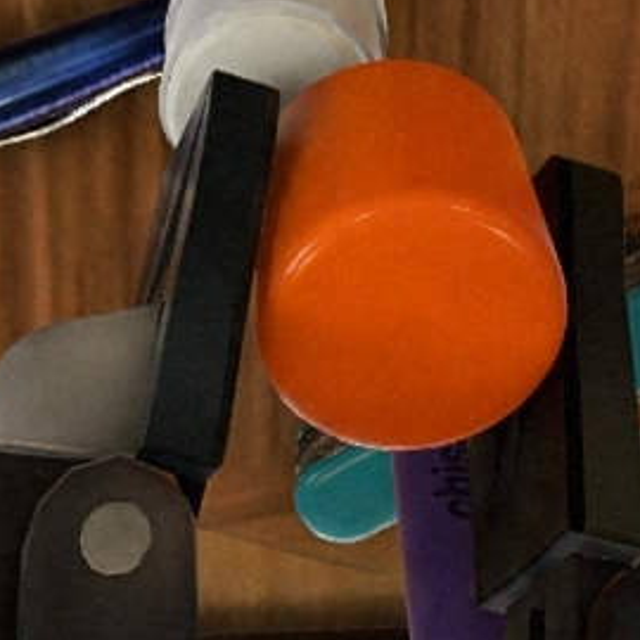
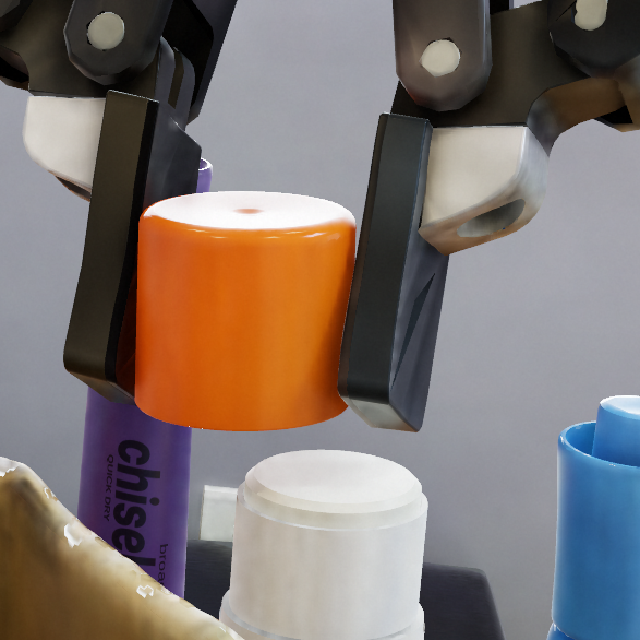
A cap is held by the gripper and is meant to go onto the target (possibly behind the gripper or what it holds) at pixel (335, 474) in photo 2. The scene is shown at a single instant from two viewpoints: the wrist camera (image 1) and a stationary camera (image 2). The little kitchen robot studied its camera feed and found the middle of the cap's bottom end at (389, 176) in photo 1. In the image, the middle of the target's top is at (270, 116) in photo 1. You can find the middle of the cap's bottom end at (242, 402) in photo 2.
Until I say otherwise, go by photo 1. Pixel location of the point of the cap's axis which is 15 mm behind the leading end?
(408, 263)
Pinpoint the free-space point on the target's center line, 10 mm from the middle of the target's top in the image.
(268, 162)
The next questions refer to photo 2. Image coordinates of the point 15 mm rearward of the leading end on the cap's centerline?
(243, 288)
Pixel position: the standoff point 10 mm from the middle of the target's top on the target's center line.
(341, 400)
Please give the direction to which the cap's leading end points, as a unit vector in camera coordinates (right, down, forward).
[-0.03, 0.97, 0.25]
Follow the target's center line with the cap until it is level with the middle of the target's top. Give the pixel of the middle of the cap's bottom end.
(239, 462)
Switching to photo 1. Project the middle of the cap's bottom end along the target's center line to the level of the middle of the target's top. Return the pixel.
(385, 137)
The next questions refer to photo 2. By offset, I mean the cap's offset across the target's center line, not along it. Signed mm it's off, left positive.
12.5 mm
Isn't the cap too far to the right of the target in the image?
No
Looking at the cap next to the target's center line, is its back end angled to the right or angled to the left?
left
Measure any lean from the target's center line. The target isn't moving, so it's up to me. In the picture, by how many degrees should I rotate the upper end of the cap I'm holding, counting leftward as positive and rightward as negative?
-3.3°
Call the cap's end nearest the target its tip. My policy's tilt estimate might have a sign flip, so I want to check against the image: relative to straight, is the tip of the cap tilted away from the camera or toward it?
The tip is tilted toward the camera.
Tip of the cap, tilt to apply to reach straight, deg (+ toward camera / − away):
-2.2°
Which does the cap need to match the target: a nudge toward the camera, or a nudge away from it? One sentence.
It needs a nudge toward the camera.
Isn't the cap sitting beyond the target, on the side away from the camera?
Yes
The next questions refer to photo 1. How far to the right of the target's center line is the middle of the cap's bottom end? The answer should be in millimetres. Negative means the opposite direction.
12.3
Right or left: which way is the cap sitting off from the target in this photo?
right
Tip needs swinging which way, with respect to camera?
Away from the camera.
